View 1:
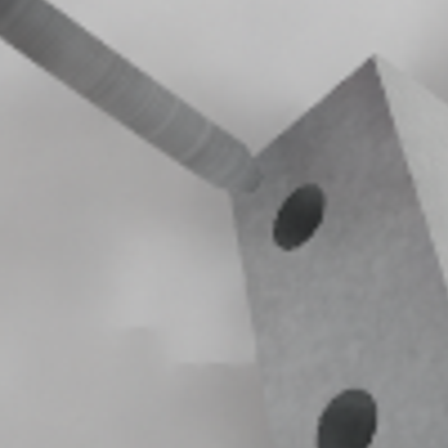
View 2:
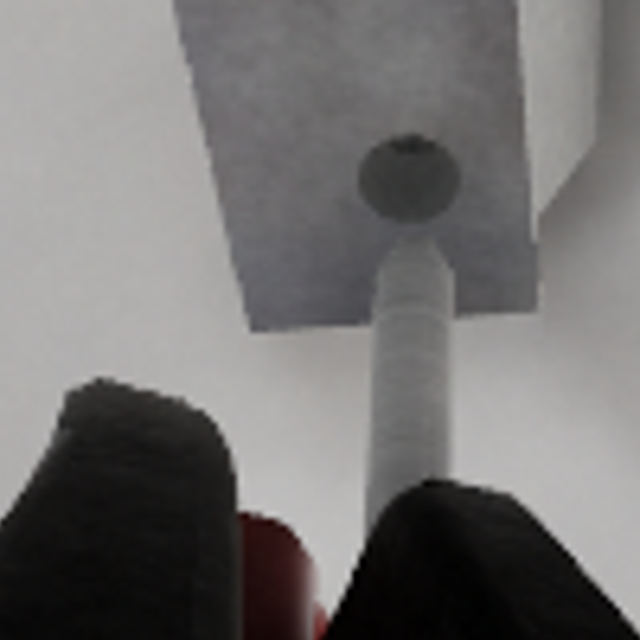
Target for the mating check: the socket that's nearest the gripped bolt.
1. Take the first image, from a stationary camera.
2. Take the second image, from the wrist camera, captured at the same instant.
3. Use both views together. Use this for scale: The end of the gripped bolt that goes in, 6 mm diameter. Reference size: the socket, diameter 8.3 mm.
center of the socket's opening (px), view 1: [298, 217]
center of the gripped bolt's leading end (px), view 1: [255, 183]
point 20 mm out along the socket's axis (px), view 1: [166, 137]
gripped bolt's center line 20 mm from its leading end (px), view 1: [119, 88]
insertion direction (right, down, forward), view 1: [0.65, 0.52, 0.56]
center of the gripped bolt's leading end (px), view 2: [415, 245]
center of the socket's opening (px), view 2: [409, 180]
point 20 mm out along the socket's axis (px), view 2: [402, 338]
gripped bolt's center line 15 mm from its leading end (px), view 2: [411, 382]
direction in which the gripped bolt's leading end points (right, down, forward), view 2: [0.02, -0.77, 0.64]
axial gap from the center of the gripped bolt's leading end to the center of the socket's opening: 6.1 mm
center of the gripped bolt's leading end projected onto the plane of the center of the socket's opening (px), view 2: [416, 201]
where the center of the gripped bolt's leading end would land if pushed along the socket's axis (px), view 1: [293, 206]
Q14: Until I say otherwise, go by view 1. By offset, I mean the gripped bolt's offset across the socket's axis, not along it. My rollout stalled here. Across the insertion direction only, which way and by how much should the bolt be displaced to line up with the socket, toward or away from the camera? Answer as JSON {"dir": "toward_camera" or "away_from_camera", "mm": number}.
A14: {"dir": "toward_camera", "mm": 1.9}
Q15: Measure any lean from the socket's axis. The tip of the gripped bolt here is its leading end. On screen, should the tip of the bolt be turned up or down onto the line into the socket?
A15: up
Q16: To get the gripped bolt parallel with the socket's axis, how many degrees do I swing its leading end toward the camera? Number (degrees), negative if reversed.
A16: -4
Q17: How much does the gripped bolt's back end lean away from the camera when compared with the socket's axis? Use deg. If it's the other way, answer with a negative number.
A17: 4
